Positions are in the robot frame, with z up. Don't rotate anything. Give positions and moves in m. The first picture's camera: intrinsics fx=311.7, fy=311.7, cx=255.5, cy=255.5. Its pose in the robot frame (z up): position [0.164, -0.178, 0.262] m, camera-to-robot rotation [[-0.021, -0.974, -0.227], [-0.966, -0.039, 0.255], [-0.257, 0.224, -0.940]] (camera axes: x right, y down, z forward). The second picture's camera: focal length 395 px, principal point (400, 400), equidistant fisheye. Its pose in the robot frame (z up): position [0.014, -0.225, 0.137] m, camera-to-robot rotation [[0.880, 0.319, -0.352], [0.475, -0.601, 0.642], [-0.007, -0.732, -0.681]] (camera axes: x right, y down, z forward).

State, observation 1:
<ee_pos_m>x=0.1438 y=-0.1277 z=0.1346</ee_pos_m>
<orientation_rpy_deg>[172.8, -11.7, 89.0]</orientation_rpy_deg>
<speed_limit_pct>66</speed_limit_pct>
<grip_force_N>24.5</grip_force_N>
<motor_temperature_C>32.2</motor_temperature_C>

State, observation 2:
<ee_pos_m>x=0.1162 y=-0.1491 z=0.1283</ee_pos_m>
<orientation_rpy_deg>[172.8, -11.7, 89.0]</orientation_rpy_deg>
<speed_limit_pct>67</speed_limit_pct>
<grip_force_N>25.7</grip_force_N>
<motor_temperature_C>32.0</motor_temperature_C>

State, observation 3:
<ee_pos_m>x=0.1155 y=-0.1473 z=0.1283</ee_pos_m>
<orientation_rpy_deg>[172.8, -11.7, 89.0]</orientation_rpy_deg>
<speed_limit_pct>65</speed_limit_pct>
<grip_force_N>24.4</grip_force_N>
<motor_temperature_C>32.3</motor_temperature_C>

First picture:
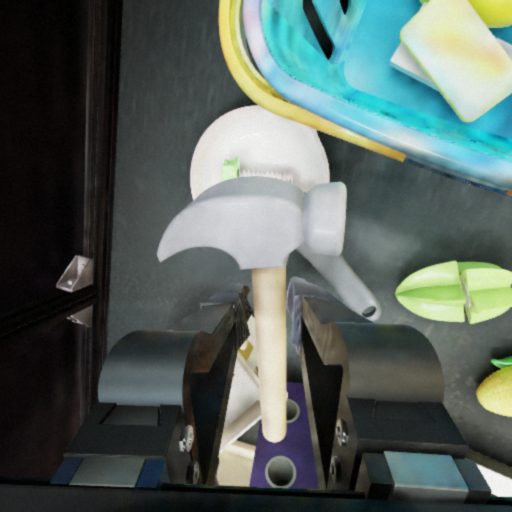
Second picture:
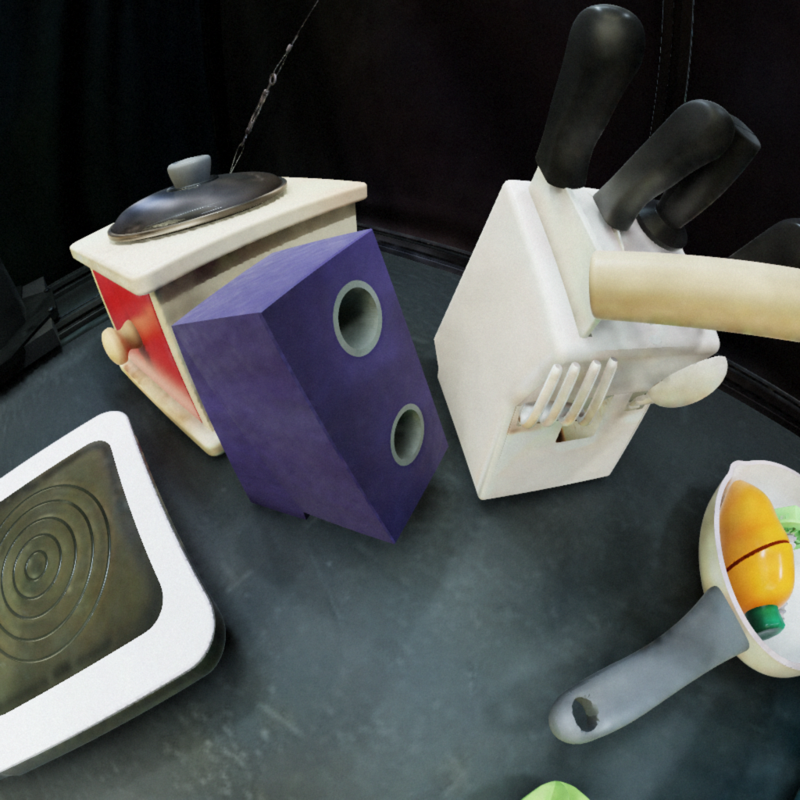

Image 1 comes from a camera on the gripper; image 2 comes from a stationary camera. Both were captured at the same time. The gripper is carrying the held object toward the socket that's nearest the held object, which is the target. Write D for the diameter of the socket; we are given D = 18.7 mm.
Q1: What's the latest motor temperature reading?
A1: 32.3 C
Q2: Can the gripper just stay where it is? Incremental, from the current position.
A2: x=0.0000 y=0.0000 z=0.0000
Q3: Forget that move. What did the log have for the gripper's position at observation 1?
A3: x=0.1438 y=-0.1277 z=0.1346
